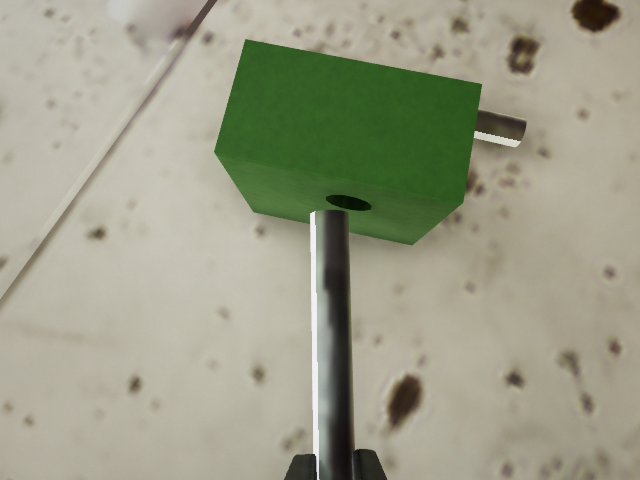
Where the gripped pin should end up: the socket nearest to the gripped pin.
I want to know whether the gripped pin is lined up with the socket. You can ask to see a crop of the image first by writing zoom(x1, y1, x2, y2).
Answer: zoom(230, 150, 450, 370)
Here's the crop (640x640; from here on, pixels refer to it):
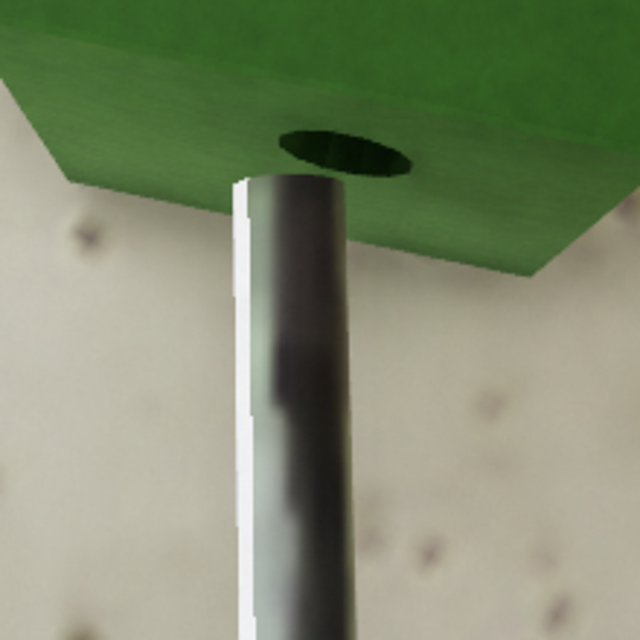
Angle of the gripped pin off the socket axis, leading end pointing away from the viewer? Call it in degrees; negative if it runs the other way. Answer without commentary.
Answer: -1
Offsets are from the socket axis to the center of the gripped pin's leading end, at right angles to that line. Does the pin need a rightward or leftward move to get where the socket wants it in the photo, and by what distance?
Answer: Rightward, 4.0 mm
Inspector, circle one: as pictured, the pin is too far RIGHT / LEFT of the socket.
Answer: Left
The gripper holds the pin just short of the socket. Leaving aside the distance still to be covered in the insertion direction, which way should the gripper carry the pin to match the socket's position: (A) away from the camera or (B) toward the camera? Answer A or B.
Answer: A
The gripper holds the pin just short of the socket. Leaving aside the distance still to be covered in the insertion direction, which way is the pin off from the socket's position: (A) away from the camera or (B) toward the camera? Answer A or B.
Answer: B
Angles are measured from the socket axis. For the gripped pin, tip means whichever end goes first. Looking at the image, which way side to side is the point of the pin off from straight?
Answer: Left
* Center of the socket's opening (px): [345, 154]
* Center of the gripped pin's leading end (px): [289, 186]
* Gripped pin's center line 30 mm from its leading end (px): [296, 565]
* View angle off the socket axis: 74°
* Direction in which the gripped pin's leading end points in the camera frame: [-0.02, -0.99, 0.17]
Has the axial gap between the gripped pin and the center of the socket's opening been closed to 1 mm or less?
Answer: No
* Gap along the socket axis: 4.9 mm
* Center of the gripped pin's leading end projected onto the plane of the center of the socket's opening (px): [301, 130]
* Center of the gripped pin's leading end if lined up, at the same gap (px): [333, 209]
